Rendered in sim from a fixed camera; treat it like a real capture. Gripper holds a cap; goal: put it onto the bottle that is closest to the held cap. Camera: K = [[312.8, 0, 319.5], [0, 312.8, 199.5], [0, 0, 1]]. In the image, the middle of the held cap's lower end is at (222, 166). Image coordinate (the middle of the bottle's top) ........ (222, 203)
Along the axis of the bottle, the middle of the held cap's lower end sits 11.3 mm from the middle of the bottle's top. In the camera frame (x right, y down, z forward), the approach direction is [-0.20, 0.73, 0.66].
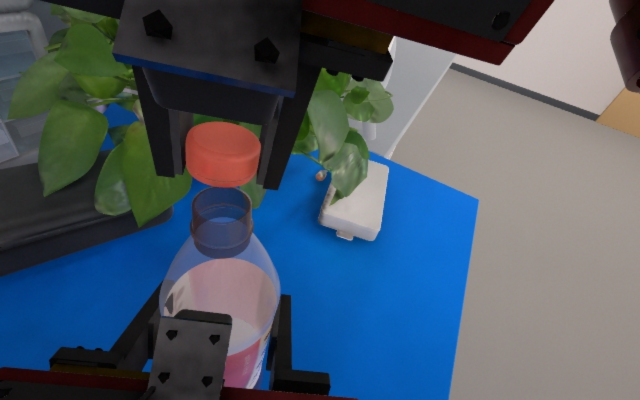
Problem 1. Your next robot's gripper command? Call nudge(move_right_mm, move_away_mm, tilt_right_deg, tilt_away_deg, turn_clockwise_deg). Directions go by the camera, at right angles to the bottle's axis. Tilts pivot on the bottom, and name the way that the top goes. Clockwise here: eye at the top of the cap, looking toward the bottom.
nudge(0.0, -11.6, -4, -2, 0)
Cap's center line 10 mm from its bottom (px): (224, 147)
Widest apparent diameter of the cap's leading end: 71 px
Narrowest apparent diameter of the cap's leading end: 39 px
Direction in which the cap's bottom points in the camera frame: [-0.26, 0.75, 0.61]
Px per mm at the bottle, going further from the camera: 1.6
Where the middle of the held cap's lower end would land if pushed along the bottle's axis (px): (222, 186)
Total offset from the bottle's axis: 11.6 mm
